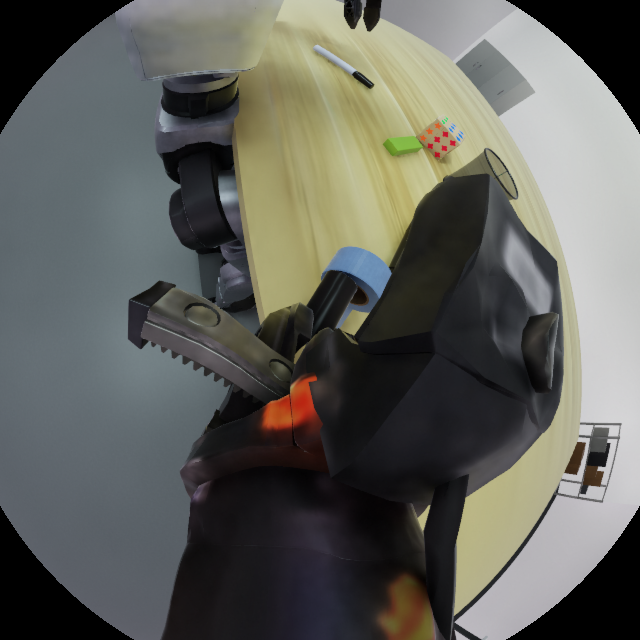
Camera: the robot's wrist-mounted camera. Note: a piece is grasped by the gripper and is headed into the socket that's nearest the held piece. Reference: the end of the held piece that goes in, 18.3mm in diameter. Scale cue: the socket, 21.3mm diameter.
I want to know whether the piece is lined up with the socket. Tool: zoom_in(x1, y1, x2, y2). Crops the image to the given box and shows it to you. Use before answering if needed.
zoom_in(270, 180, 420, 330)
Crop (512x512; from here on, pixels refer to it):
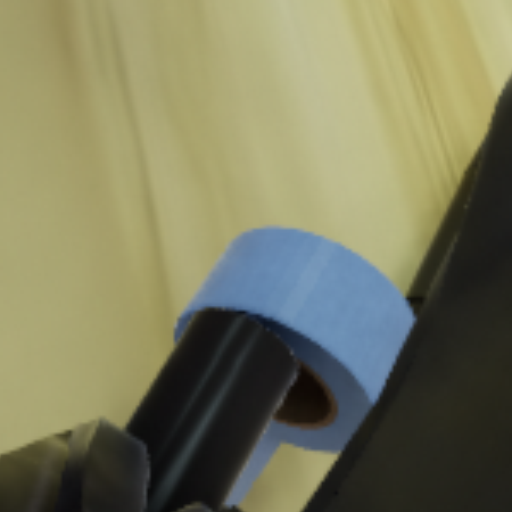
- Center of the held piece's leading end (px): (246, 342)
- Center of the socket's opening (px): (272, 385)
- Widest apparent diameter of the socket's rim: 127 px
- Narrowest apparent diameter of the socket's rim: 59 px
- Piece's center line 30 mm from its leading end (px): (149, 509)
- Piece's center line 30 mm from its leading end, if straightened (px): (149, 502)
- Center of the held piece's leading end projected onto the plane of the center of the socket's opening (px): (254, 329)
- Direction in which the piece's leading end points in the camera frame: [0.49, -0.84, 0.21]
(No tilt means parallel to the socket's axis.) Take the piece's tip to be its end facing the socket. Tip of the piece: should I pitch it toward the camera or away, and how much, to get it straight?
Away, 7°
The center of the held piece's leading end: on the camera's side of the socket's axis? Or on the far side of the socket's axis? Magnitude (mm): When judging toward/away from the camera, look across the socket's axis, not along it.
Camera's side, 12.6 mm
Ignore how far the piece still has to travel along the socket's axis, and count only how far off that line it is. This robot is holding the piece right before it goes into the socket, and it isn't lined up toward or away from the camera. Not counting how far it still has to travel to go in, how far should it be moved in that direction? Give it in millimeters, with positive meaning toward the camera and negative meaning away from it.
-12.6 mm
